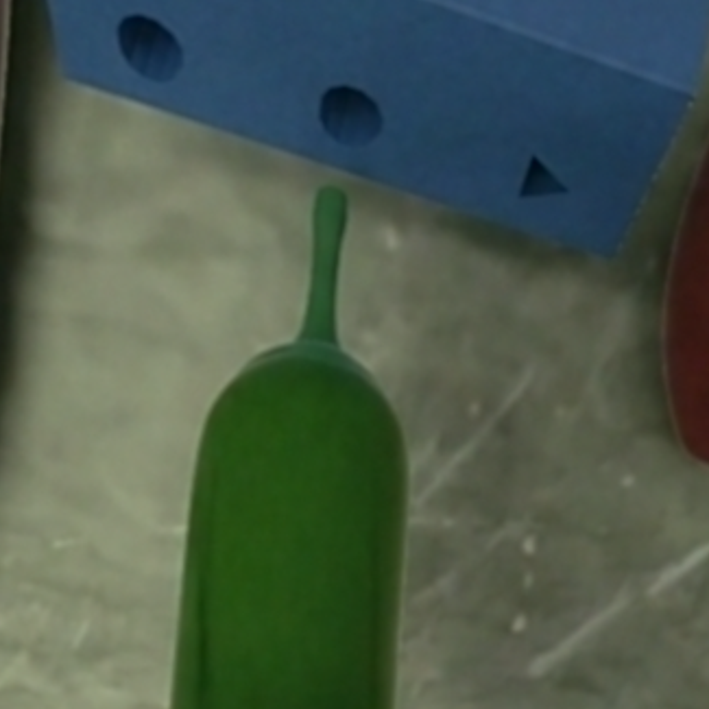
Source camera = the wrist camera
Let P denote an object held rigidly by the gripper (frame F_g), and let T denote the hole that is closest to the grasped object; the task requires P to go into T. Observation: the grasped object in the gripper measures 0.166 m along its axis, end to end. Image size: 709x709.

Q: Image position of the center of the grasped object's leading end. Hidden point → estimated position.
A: [331, 197]
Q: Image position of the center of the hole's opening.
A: [350, 117]
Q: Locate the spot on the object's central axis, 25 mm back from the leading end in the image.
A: [317, 374]
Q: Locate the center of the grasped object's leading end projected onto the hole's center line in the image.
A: [335, 175]
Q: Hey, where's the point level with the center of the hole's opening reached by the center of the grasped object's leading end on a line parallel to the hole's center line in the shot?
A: [346, 140]
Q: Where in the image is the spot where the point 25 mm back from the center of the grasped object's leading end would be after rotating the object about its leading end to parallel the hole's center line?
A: [288, 366]
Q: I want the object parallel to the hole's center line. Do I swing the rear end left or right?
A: Left
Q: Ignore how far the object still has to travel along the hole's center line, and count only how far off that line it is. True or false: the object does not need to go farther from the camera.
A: True
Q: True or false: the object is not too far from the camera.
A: False
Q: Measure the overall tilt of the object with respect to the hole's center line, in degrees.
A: 9
